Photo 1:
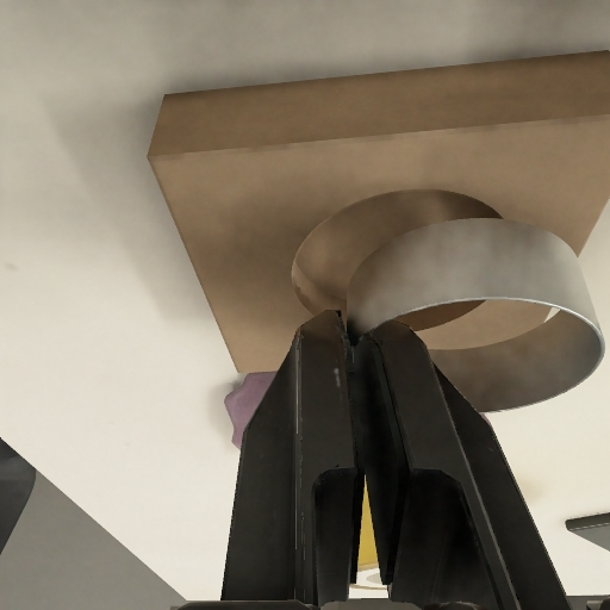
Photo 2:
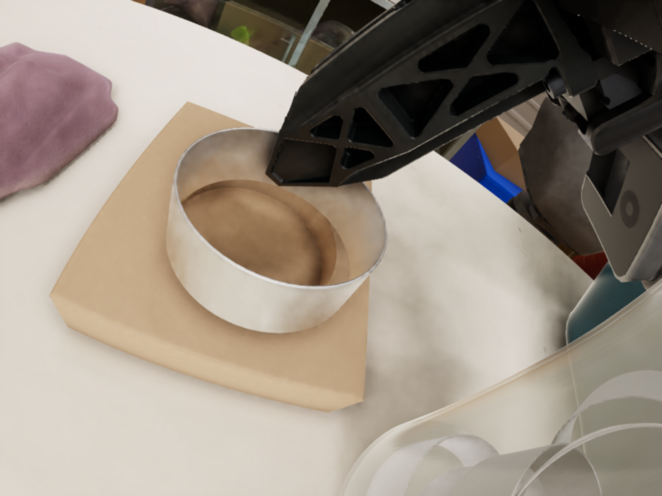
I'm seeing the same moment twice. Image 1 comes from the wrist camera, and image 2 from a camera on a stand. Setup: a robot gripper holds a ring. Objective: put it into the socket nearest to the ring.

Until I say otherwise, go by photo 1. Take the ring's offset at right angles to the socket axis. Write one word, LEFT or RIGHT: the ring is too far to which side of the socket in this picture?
RIGHT
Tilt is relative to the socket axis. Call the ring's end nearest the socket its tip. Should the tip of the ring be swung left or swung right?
It should be swung left.
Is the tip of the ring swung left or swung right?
It's swung right.
